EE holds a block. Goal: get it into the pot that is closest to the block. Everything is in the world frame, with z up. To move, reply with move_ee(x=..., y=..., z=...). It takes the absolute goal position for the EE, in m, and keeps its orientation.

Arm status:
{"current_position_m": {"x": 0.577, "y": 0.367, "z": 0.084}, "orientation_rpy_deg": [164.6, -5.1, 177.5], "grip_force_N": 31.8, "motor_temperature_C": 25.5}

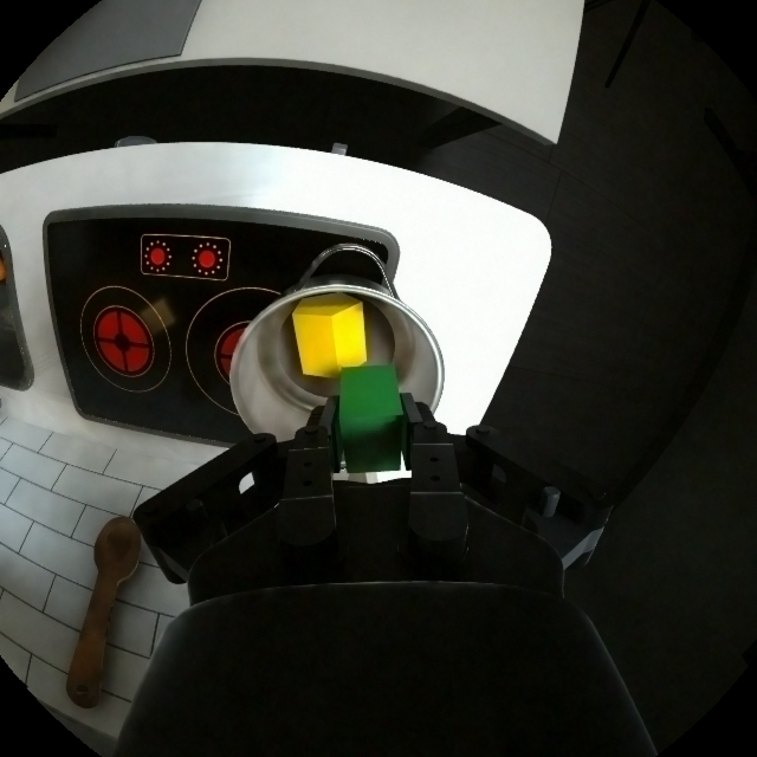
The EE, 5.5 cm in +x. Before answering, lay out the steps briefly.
Now at {"x": 0.577, "y": 0.367, "z": 0.084}
Move by {"x": 0.055, "y": 0.000, "z": 0.000}
x: 0.577 + 0.055 = 0.632
y: 0.367 + 0.000 = 0.367
z: 0.084 + 0.000 = 0.084
Answer: move_ee(x=0.632, y=0.367, z=0.084)

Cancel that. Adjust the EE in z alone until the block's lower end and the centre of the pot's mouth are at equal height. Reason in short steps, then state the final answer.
Now at {"x": 0.577, "y": 0.367, "z": 0.084}
Move by {"x": 0.000, "y": 0.000, "z": -0.007}
x: 0.577 + 0.000 = 0.577
y: 0.367 + 0.000 = 0.367
z: 0.084 - 0.007 = 0.077
Answer: move_ee(x=0.577, y=0.367, z=0.077)
